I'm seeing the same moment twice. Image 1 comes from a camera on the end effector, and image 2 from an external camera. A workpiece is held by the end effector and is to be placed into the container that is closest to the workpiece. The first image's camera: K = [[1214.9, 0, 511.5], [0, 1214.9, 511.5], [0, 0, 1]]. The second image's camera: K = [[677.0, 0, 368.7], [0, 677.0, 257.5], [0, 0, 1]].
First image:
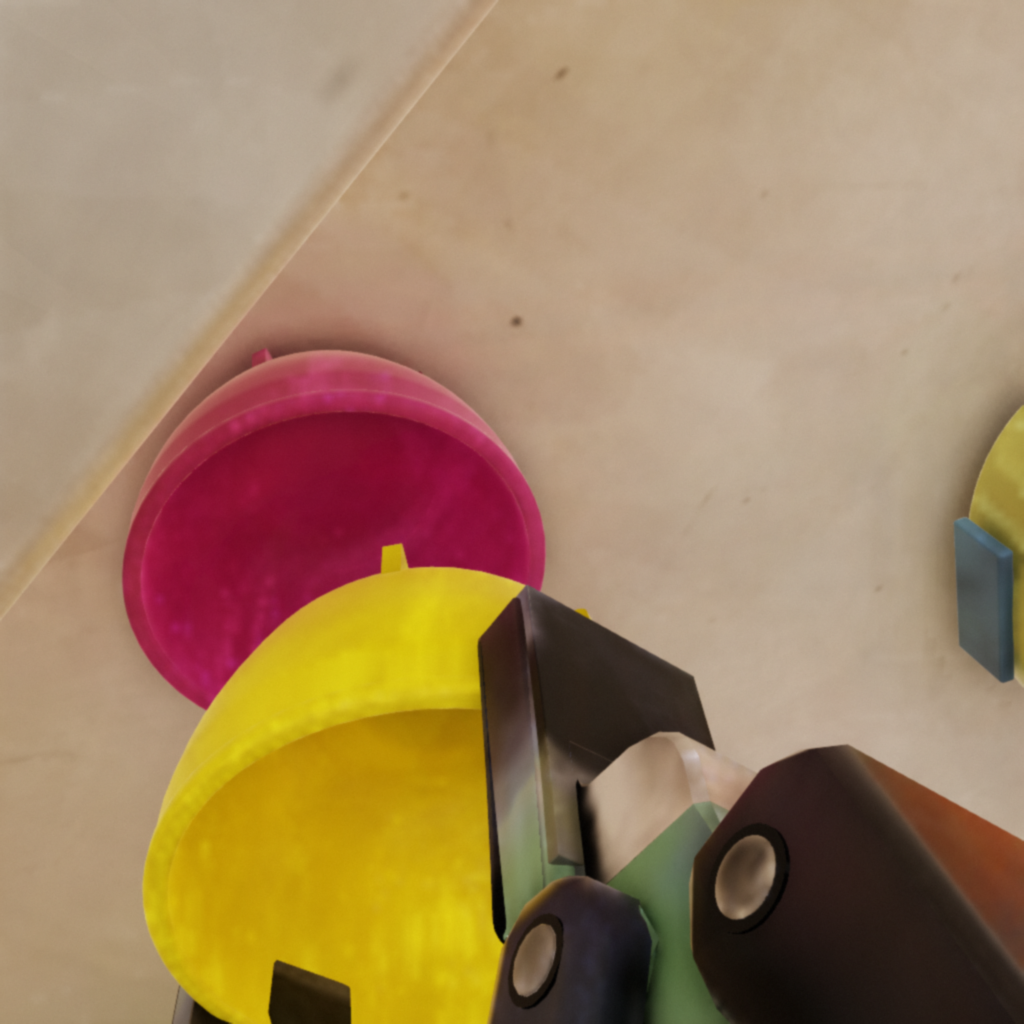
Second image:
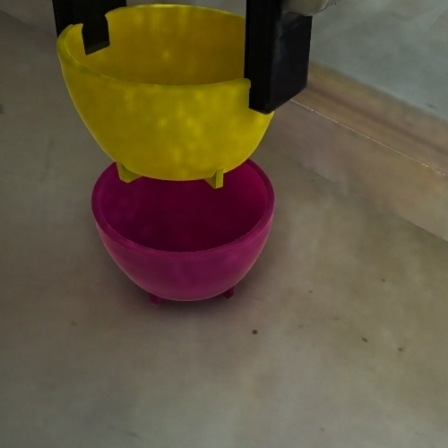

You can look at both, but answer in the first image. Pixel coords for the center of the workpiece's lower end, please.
(429, 683)

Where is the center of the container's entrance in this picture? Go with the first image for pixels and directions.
(342, 583)

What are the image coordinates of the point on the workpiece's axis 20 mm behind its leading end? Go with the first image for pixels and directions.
(434, 802)

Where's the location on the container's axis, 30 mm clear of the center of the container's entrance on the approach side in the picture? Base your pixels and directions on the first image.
(367, 730)

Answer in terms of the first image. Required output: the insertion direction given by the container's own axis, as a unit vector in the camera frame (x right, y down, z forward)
[-0.21, -0.54, 0.82]

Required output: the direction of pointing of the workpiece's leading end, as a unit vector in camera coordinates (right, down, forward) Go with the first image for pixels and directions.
[-0.08, -0.55, 0.83]

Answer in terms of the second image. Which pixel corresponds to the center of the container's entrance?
(185, 193)

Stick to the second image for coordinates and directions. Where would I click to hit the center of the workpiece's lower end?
(182, 153)

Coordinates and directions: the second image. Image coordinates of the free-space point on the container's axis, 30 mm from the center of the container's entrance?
(181, 117)

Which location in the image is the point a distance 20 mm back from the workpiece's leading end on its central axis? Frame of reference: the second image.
(178, 91)

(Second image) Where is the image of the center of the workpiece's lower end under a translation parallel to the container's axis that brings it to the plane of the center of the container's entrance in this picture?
(185, 210)

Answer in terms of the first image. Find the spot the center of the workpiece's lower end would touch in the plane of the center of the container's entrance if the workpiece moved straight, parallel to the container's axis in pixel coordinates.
(403, 576)

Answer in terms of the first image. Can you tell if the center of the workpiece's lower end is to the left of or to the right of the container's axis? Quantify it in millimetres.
9 mm right

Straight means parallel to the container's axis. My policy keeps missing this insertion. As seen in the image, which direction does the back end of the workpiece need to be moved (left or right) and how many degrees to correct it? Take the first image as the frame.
Right, 7 degrees

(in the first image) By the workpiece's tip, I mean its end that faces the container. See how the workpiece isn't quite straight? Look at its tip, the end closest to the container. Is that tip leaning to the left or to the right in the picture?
Right

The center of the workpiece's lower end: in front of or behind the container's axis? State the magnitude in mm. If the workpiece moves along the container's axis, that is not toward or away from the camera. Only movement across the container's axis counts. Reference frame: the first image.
1 mm behind

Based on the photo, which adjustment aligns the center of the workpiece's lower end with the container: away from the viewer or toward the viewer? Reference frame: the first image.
toward

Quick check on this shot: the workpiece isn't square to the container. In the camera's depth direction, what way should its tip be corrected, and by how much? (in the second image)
Away from the camera, 7°

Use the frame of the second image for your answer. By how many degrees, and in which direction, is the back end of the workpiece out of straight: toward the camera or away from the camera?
7°, away from the camera
